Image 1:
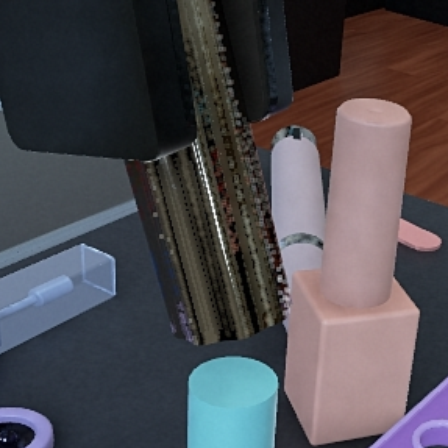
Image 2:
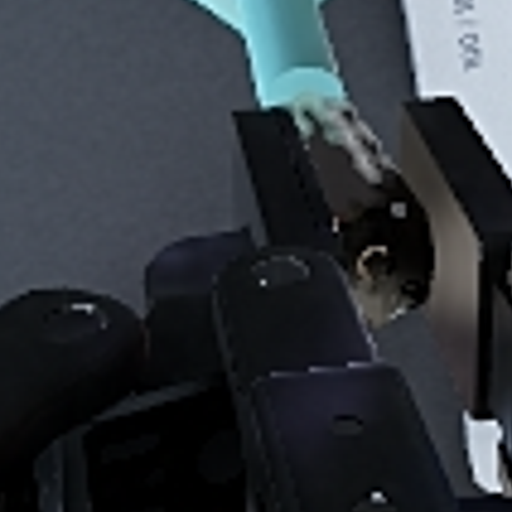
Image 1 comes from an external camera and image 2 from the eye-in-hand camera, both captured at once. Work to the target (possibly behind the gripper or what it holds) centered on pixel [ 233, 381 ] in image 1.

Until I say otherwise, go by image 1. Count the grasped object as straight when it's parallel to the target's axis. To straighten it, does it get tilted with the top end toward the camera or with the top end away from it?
Top toward

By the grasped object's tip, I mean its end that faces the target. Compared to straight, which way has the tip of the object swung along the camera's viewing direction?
Toward the camera

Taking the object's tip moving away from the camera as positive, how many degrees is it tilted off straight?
-11.7°

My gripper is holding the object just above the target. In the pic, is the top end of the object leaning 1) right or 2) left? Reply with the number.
2

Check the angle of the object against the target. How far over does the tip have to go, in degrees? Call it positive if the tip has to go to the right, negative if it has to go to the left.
-15.4°
